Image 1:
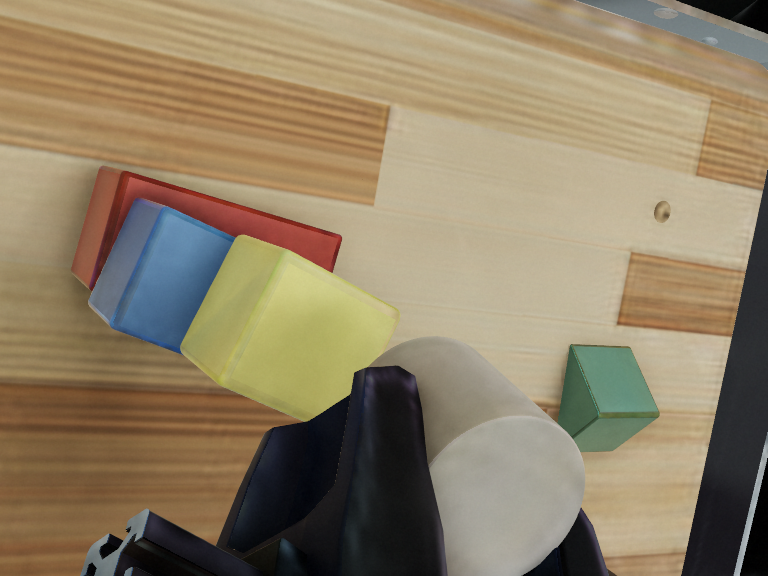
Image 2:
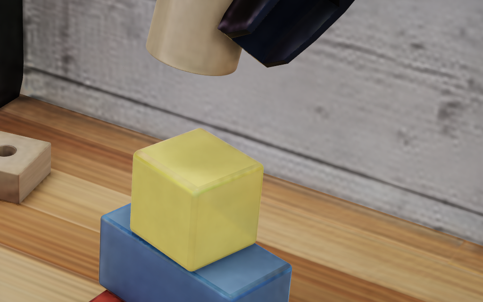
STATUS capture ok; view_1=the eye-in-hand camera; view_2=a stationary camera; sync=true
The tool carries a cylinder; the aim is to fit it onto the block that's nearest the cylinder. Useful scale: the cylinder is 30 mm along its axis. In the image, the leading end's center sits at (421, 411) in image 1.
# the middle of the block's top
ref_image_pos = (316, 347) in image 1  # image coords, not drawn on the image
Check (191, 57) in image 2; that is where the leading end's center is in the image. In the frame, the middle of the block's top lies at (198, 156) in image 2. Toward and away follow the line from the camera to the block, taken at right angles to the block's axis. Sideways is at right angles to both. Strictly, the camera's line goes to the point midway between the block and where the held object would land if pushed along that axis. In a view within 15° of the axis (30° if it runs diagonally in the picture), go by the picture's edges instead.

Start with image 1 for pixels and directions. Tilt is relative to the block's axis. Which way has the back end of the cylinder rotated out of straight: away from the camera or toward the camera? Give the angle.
Toward the camera, 2°

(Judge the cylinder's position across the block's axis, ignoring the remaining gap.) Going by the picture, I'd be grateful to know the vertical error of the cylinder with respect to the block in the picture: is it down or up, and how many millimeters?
Down, 0.8 mm

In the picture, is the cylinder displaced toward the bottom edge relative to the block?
Yes

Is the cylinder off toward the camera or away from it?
away

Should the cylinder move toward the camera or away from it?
toward

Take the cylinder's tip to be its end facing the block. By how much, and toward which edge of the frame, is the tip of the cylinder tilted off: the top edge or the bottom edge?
12° toward the top edge

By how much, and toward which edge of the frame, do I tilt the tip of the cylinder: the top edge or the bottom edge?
12° toward the bottom edge
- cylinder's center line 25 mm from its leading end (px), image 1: (485, 487)
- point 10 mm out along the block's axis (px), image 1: (338, 359)
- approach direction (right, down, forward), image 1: [-0.47, -0.17, 0.87]
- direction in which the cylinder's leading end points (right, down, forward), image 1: [-0.34, -0.32, 0.88]
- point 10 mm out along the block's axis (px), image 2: (200, 128)
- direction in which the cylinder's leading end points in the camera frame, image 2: [-0.25, 0.89, 0.38]
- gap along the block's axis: 30.3 mm
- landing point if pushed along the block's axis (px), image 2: (185, 145)
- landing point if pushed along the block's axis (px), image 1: (344, 368)

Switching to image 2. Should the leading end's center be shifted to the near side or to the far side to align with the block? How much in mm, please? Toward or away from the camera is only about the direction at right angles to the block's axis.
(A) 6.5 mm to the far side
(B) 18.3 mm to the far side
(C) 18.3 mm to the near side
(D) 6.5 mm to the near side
D

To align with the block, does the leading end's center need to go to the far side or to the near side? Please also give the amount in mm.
near side, 6.5 mm
